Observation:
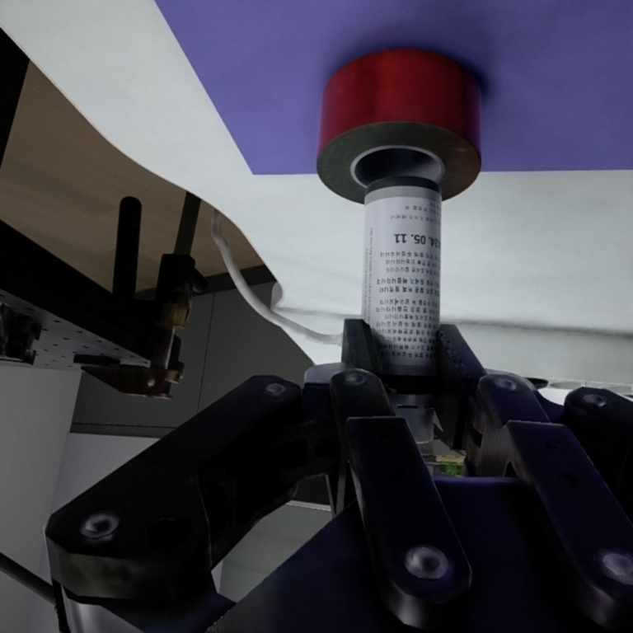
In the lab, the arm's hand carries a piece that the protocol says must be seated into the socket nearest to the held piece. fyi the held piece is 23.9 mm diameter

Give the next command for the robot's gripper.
Swing the piece's back end 9 degrees towards the camera, pivoting on its leading end. Shift the piece 2.1 mm left. Then slide it straight in.

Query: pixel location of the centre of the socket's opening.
(397, 172)

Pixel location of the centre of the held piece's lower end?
(403, 187)

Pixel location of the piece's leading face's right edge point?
(441, 187)

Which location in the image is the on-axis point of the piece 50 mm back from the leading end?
(399, 345)

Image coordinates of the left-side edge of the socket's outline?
(354, 171)

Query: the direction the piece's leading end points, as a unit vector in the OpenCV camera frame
[0.04, -0.99, 0.11]

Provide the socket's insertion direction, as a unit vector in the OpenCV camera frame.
[0.09, -0.96, 0.26]

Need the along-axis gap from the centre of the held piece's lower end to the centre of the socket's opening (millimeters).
5.5 mm

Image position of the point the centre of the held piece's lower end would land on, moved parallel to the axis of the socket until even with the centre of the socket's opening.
(403, 172)

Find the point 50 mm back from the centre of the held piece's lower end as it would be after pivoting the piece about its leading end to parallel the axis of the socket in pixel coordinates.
(395, 341)
